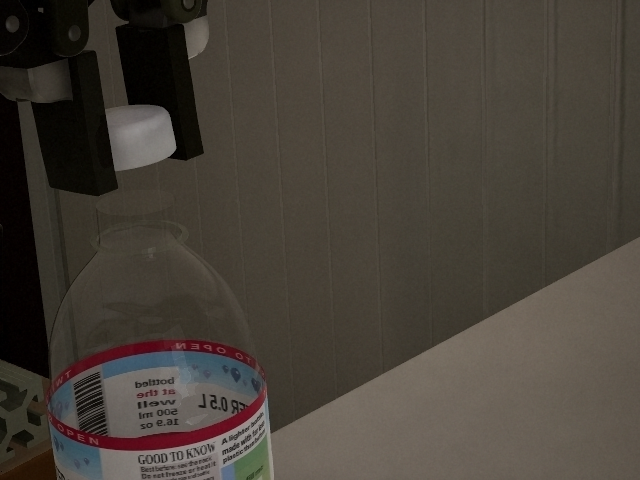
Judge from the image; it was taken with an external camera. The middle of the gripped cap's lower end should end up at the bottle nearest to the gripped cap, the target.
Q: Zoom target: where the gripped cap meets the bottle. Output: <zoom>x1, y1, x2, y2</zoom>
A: <zoom>60, 110, 210, 260</zoom>
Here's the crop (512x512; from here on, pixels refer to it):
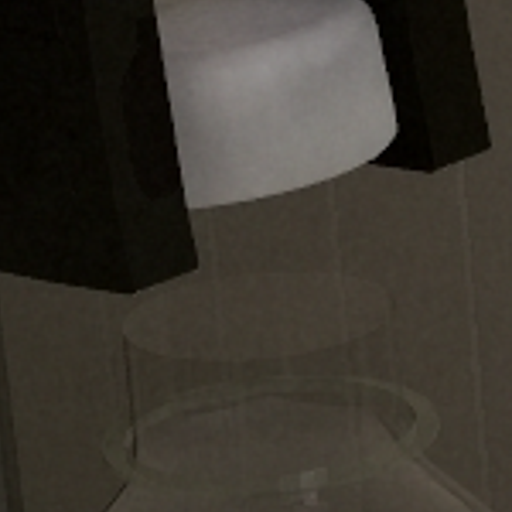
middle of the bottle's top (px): (259, 315)
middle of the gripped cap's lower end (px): (224, 160)
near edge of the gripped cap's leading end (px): (228, 205)
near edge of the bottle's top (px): (263, 359)
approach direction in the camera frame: [0.05, 0.94, 0.35]
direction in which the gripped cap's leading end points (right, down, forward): [0.13, 0.94, 0.32]
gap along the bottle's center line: 13.0 mm
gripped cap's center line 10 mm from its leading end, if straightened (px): (212, 41)
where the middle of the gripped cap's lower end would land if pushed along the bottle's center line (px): (240, 311)
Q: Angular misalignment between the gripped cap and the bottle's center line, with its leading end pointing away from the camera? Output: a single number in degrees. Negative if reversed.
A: -2.1
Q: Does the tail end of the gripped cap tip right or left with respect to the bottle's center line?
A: left
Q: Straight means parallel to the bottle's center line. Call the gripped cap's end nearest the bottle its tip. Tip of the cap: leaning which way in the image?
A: Right
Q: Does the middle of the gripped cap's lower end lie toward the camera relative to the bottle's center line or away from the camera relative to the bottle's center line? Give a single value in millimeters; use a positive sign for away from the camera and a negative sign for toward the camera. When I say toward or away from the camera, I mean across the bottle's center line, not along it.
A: 1.3
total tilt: 4.8°
